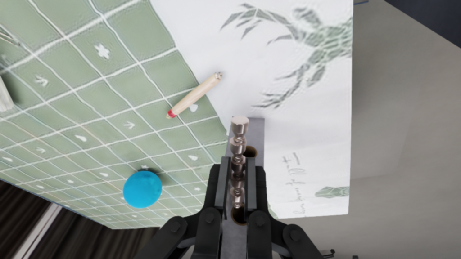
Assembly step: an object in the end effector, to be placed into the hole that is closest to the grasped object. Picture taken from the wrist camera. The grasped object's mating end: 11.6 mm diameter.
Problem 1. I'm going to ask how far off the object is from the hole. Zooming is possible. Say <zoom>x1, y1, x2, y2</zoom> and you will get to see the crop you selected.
<zoom>200, 140, 300, 240</zoom>
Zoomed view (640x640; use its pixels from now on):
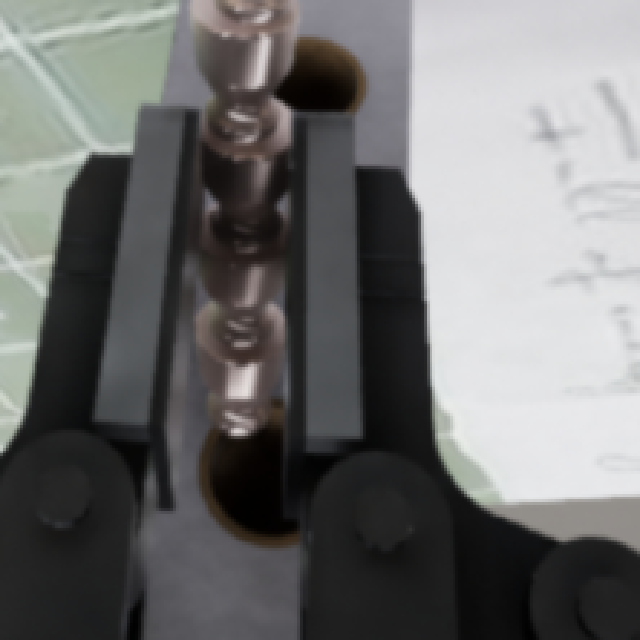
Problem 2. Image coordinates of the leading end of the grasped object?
[238, 413]
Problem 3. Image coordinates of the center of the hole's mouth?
[272, 469]
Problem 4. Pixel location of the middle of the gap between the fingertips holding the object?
[242, 205]
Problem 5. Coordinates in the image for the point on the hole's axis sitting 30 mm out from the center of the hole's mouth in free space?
[272, 369]
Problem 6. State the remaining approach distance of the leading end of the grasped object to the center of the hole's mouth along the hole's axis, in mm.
8.6 mm
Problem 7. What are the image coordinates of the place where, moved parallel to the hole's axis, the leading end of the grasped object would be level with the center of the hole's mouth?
[240, 439]
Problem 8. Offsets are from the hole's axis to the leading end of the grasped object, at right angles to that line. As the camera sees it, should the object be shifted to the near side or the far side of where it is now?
the near side
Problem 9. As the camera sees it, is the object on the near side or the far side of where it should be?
the far side
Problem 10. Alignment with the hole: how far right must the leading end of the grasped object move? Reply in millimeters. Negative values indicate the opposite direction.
4.2
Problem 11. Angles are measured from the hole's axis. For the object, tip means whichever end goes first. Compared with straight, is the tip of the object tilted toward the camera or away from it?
The tip is tilted 16° toward the camera.
